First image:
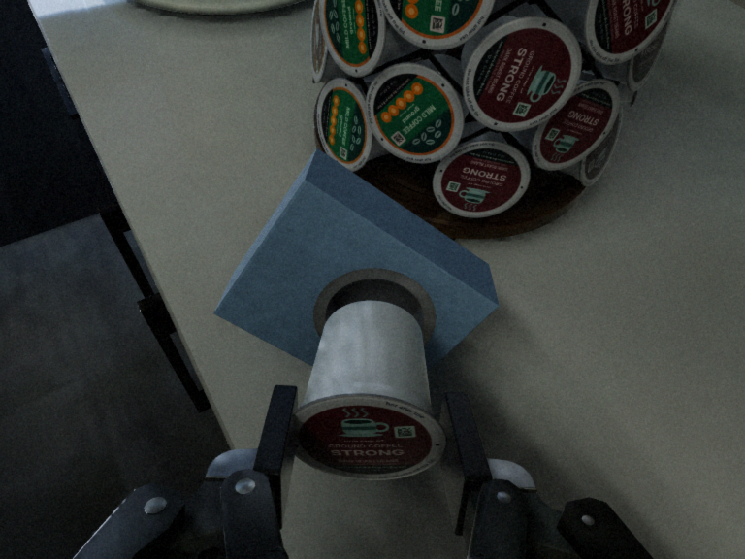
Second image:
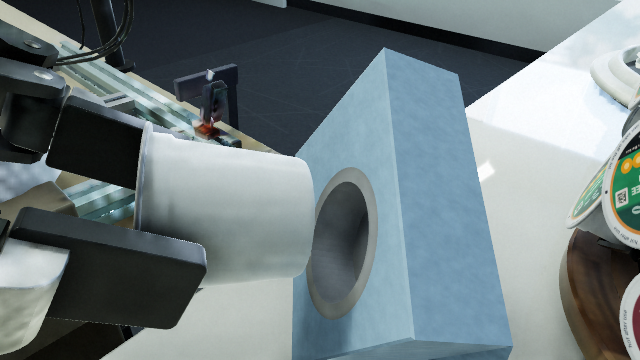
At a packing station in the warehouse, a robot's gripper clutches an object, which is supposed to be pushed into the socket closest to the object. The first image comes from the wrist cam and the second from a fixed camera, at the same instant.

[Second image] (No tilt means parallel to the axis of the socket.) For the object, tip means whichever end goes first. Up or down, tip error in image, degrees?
Up 8°
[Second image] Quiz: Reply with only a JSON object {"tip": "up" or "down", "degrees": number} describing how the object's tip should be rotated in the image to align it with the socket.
{"tip": "down", "degrees": 8}
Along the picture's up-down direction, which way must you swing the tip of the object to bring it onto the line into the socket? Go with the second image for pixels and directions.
Downward
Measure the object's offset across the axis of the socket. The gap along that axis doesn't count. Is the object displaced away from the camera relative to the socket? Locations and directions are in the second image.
No
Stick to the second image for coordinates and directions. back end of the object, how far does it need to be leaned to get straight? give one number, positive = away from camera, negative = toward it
-6°
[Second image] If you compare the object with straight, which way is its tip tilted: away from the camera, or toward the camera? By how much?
Toward the camera, 6 degrees
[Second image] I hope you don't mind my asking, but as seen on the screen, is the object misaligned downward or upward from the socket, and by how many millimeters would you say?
Upward, 5.4 mm
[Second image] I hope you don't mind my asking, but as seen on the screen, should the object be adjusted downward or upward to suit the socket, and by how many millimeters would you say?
Downward, 5.4 mm
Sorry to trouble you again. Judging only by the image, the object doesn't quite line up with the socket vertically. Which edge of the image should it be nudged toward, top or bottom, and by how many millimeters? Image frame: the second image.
Bottom, 5.4 mm
